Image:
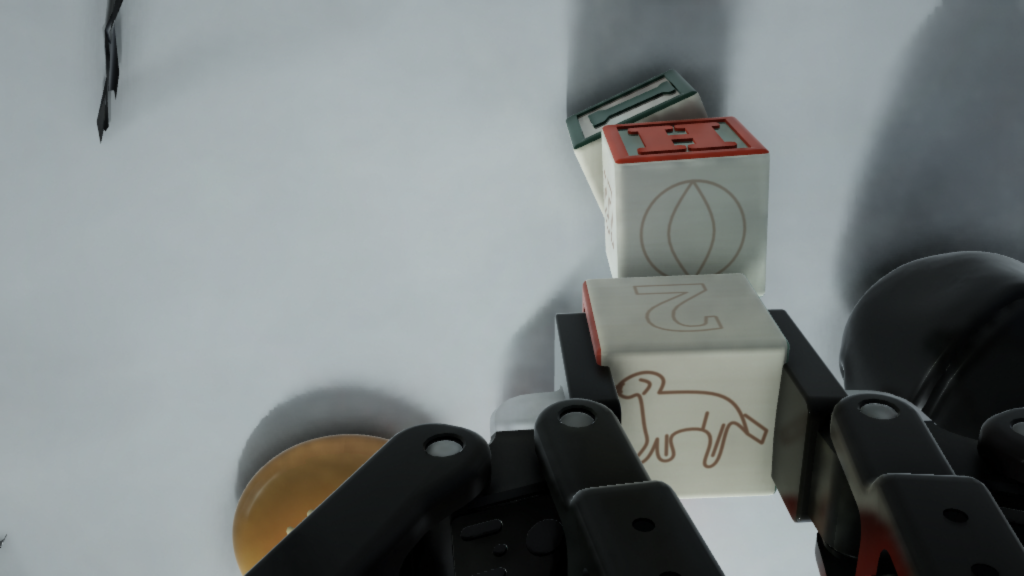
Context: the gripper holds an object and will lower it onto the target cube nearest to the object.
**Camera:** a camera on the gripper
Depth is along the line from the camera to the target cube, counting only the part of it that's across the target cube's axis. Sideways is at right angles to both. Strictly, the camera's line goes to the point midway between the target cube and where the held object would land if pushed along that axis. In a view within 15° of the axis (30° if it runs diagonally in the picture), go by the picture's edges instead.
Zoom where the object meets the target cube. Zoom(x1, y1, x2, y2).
zoom(370, 96, 850, 576)
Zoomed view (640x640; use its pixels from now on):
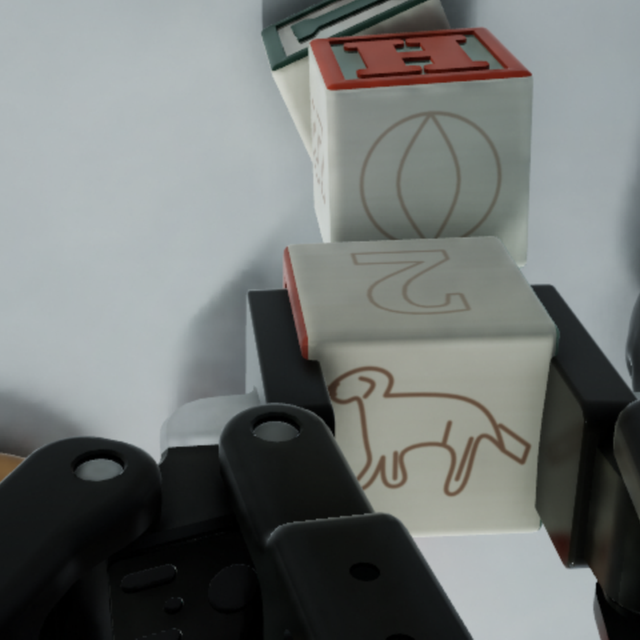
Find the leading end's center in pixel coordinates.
(388, 331)
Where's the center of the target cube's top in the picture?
(430, 182)
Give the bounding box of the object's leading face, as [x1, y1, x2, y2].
[281, 232, 500, 424]
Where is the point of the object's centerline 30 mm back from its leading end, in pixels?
(429, 438)
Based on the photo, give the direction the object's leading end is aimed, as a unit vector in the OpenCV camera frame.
[-0.02, -0.38, 0.92]
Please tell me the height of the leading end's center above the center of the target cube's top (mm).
9.2 mm
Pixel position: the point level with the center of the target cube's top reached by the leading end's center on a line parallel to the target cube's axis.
(379, 304)
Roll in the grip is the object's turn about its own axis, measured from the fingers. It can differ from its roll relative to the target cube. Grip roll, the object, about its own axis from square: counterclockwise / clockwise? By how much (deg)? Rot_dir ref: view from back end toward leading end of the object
counterclockwise, 1 degree
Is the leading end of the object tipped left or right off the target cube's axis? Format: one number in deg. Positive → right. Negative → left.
-1
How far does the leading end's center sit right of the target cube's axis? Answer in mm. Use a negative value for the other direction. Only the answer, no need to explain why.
-14.1
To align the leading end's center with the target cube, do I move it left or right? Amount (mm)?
right, 14.1 mm
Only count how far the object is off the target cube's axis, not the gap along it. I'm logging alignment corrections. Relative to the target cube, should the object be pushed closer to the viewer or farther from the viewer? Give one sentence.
It should be pushed closer to the viewer.
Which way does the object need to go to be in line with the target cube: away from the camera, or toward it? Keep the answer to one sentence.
It needs to go toward the camera.
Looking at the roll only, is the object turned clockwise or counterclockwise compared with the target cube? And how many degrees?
clockwise, 2 degrees
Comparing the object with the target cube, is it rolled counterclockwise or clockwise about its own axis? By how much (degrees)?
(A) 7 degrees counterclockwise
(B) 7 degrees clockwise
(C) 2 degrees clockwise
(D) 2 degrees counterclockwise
C
